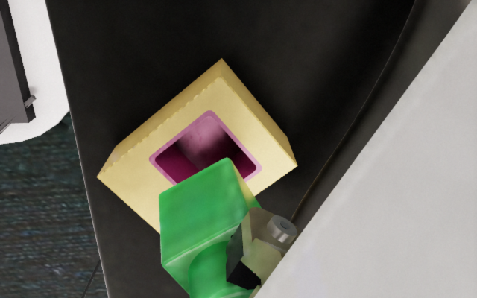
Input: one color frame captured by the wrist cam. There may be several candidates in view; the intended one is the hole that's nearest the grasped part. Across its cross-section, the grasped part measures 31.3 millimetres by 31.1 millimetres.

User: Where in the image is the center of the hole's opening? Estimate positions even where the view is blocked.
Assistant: (206, 164)
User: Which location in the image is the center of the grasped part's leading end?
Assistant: (211, 201)
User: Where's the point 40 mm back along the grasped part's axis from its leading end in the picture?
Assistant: (229, 279)
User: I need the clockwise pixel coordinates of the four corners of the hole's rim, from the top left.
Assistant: (152, 159), (209, 114), (258, 168), (202, 208)
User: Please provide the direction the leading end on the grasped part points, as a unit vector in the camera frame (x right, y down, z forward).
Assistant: [-0.20, -0.48, 0.85]
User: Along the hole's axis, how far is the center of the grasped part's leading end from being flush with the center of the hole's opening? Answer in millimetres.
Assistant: 30.4 mm
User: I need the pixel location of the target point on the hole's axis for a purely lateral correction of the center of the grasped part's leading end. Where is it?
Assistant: (202, 198)
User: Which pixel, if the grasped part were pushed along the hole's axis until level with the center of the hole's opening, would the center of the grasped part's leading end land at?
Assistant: (214, 166)
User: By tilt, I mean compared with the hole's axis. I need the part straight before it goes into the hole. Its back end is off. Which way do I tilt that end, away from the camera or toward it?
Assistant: Toward the camera.
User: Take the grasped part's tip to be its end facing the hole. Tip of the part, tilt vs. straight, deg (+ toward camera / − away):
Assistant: 4.1°
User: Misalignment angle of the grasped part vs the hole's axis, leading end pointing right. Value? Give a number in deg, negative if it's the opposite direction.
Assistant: -10.1
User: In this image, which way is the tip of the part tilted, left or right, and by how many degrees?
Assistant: Left, 10.1 degrees
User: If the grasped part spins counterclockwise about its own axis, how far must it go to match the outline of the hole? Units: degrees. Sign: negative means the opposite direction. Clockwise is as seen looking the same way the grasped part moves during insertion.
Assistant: 11.4
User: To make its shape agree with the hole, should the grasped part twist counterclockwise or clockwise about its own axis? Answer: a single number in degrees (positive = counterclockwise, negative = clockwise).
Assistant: 11.4
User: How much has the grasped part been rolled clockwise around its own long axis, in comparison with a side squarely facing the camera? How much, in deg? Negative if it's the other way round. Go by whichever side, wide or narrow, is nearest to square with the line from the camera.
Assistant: -18.6
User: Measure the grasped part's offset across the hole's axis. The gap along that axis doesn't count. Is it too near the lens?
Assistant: No
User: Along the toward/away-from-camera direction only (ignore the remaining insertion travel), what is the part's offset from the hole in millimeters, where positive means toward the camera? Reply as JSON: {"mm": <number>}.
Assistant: {"mm": -1.1}
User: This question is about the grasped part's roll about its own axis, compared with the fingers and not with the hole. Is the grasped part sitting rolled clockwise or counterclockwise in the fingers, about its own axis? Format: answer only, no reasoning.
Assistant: clockwise
